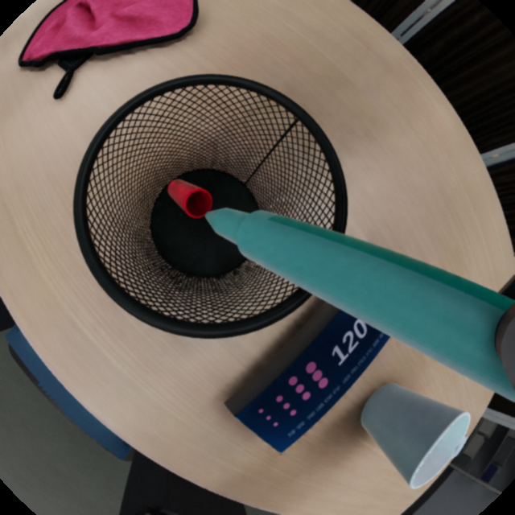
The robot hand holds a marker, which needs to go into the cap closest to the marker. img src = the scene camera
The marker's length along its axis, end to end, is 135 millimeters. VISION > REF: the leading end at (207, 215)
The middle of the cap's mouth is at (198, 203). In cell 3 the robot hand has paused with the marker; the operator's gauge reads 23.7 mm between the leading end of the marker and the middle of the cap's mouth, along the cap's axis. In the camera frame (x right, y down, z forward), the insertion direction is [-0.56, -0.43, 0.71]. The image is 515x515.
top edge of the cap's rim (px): (197, 191)
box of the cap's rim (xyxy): [186, 191, 210, 216]
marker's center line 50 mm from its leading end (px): (290, 248)
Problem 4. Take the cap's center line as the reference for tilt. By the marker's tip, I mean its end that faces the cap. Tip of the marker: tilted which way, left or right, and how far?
4.1° to the left
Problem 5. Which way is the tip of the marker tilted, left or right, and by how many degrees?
Left, 4.1 degrees
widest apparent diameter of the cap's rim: 26 px
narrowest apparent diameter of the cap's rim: 23 px
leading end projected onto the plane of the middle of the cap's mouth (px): (190, 202)
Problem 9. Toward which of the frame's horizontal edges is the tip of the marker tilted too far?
Toward the bottom edge
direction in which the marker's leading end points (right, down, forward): [-0.61, -0.32, 0.72]
